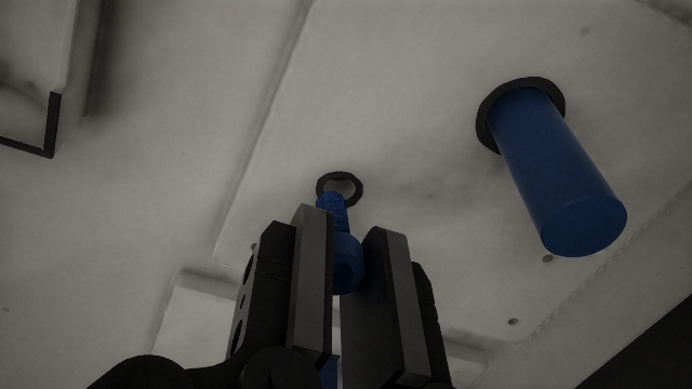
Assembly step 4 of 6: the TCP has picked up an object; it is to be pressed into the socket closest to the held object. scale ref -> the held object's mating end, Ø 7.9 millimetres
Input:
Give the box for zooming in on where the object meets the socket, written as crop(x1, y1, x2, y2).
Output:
crop(250, 160, 390, 300)
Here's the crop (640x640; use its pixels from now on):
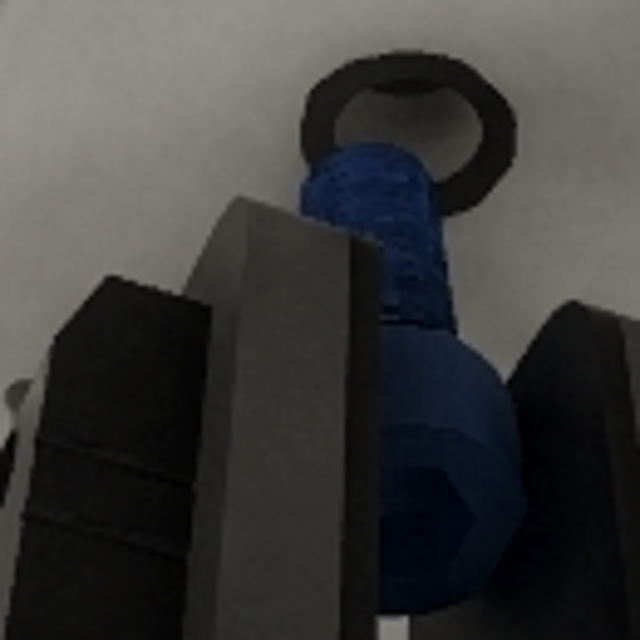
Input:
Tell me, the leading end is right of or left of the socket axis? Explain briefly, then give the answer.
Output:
Leading end at (367, 200), socket at (408, 138)
Gap along the axis ≈ 5.8 mm
Pushed straight in, it lands at (367, 138)
Its miss has a component of 41.4 px left
Scale that way ≈ 16.99 px/mm
Offset = 41.4 / 16.99 = 2.4 mm
So: Left
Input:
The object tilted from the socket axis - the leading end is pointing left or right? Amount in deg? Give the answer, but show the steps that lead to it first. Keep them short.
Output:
Leading end at (367, 200)
20 mm back along its center line: (390, 422)
If it were straight, that would be at (368, 451)
The difference has a component of 22.5 px right
At about 19.9 px/mm, that's 22.5 / 19.9 = 1.1 mm
Its back end leans asin(1.1 / 20) = 3° that way, so its leading end points left
So: 3 deg left
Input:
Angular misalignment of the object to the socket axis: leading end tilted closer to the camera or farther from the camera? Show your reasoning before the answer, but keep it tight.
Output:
If it were straight, the object would be seen about 39° from end-on
It's seen about 34° from end-on
Its back end leans 39 - 34 = 5° closer to the camera, so its leading end points farther from the camera
So: Farther
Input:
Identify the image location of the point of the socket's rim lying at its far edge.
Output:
(409, 197)
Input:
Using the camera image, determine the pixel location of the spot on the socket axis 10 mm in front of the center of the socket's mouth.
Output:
(411, 248)
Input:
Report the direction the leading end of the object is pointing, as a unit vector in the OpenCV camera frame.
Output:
[-0.08, -0.54, 0.84]
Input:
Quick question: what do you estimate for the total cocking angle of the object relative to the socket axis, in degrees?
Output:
6
